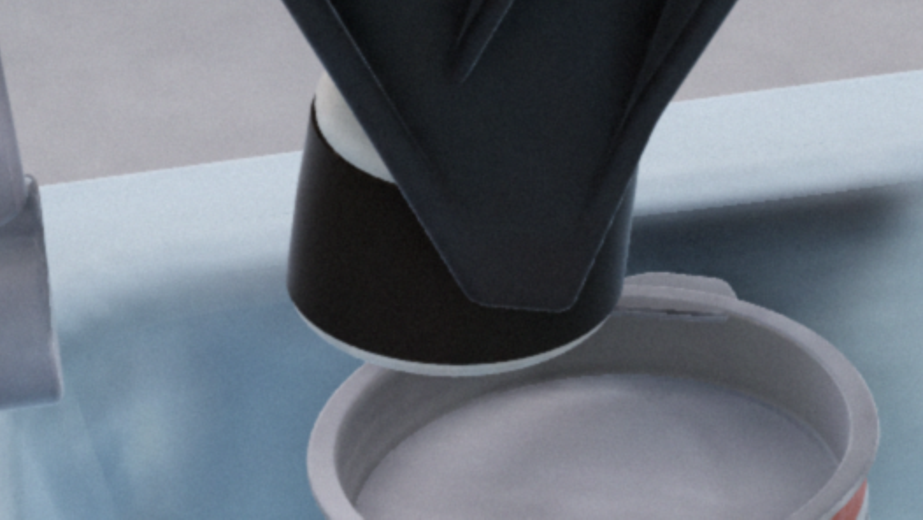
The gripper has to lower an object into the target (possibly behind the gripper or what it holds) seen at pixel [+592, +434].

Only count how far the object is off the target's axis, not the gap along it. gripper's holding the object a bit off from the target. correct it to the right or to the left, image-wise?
to the right
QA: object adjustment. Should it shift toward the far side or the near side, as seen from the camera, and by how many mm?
Far side, 13 mm
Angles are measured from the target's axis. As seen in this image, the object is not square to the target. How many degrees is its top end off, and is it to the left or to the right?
10.1 degrees, to the right
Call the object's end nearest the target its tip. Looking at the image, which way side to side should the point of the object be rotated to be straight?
Right
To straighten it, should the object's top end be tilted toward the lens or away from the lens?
Away from the lens, 4.3 degrees.
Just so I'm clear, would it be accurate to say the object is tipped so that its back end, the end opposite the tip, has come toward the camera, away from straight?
Yes
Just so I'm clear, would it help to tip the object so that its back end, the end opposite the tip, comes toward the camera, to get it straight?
No
